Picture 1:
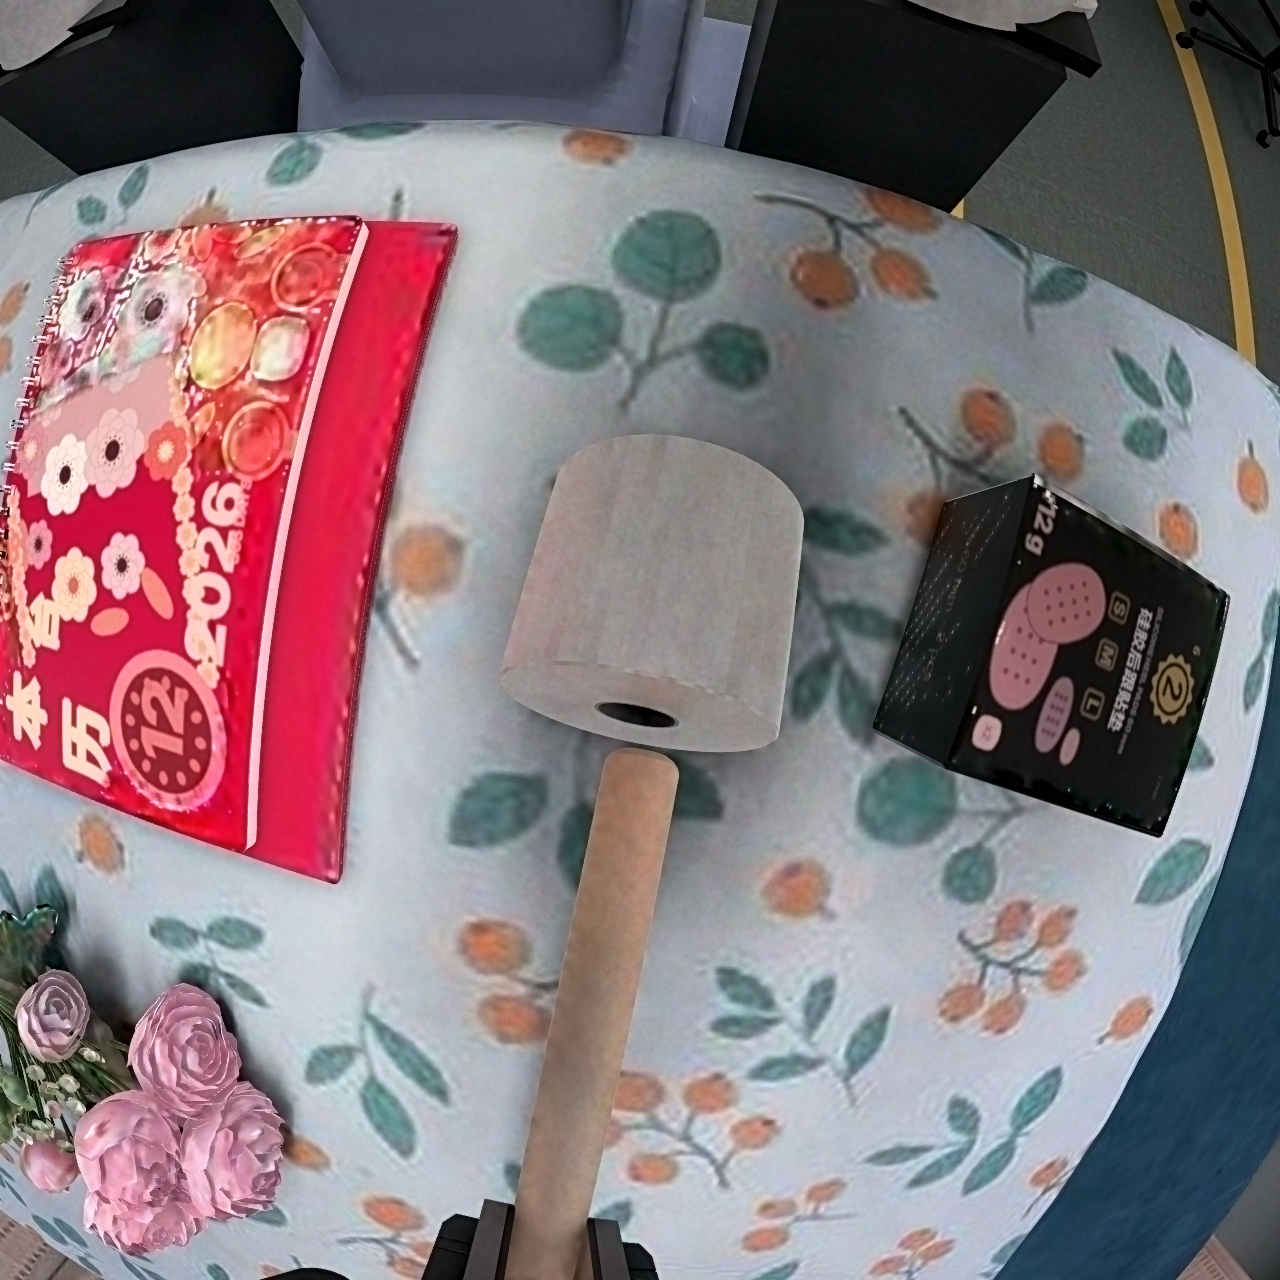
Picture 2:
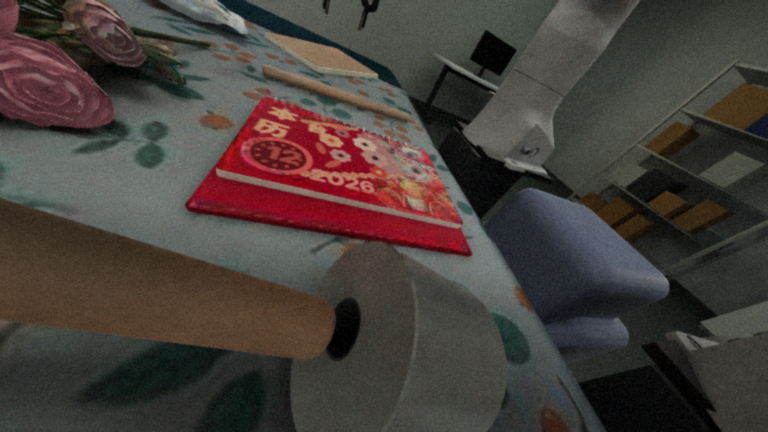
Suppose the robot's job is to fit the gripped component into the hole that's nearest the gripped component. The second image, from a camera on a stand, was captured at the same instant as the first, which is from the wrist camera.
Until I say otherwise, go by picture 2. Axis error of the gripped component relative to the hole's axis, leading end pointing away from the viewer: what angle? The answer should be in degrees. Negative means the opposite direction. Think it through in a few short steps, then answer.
If it were straight, the gripped component would be seen about 59° from end-on
It's seen about 59° from end-on
Its tail end leans 59 - 59 = 0°
=> 0
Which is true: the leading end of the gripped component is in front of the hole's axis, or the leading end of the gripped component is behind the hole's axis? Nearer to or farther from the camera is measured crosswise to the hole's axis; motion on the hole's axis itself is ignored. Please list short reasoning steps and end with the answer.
Picture 2: leading end at (327, 329), hole at (342, 327)
Picture 1: leading end at (645, 749), hole at (636, 715)
Let g be the gap along the axis, d the offset away from picture 2's camera, and s the offset downward in picture 2
s ≈ 1.6 mm
In picture 2 it looks 3.9 mm out along the axis: 0.83 g + 0.56 d - 0.01 s = 3.9
In picture 1 it looks 6.6 mm out along the axis: 0.97 g + 0.21 d + 0.11 s = 6.6
Solving: g = 7.5 mm, d = -4.2 mm
=> in front
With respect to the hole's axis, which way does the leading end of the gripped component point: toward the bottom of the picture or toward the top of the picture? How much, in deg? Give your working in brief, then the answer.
Leading end at (327, 329)
30 mm back along its center line: (210, 303)
If it were straight, that would be at (210, 302)
The difference has a component of 1.4 px toward the bottom of the picture
At about 5.51 px/mm, that's 1.4 / 5.51 = 0.3 mm
Its tail end leans asin(0.3 / 30) = 1° that way, so its leading end points toward the top of the picture
=> 1° up
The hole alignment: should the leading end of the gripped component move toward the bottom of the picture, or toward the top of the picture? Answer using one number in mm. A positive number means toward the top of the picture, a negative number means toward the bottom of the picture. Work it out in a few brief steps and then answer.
Leading end at (327, 329), hole at (342, 327)
Gap along the axis ≈ 7.4 mm
Pushed straight in, it lands at (347, 334)
Its miss has a component of 5.9 px toward the bottom of the picture
Scale that way ≈ 3.63 px/mm
Offset = 5.9 / 3.63 = 1.6 mm
=> 1.6
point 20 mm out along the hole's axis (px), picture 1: (617, 807)
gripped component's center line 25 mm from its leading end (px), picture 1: (622, 869)
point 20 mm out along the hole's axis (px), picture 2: (283, 312)
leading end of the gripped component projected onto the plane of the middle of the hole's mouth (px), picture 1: (652, 715)
